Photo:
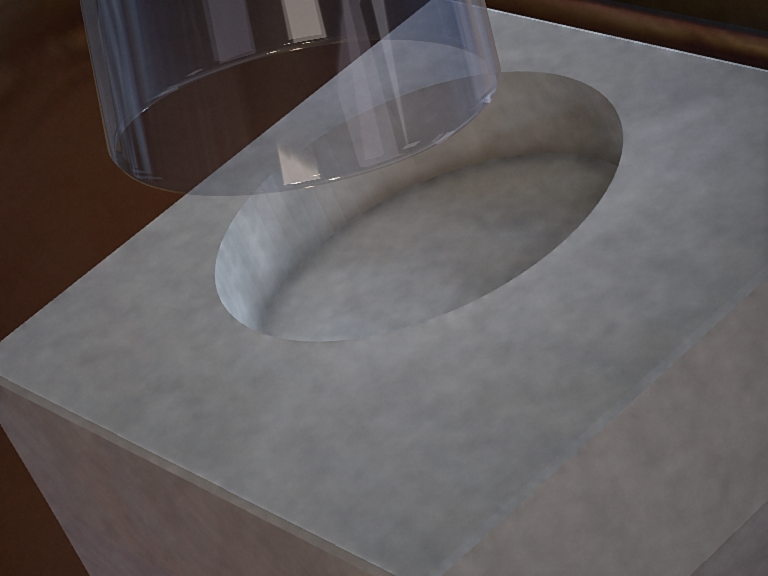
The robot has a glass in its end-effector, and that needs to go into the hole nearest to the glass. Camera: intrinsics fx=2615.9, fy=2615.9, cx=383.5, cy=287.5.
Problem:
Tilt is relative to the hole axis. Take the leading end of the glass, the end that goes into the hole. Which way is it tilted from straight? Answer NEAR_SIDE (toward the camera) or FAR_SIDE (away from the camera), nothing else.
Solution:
NEAR_SIDE
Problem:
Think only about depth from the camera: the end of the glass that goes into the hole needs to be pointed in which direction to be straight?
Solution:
Away from the camera
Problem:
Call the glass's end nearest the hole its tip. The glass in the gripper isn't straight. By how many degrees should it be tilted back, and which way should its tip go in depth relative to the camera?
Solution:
6°, tip away from the camera
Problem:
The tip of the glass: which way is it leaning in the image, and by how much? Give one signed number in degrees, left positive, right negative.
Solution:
13°
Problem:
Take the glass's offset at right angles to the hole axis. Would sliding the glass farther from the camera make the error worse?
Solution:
Yes
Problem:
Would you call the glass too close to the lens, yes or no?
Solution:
No
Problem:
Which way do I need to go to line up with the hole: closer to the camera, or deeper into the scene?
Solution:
Closer to the camera.
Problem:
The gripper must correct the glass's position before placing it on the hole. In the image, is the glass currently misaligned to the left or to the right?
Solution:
To the left
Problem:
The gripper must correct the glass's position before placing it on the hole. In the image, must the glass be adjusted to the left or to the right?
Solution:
To the right
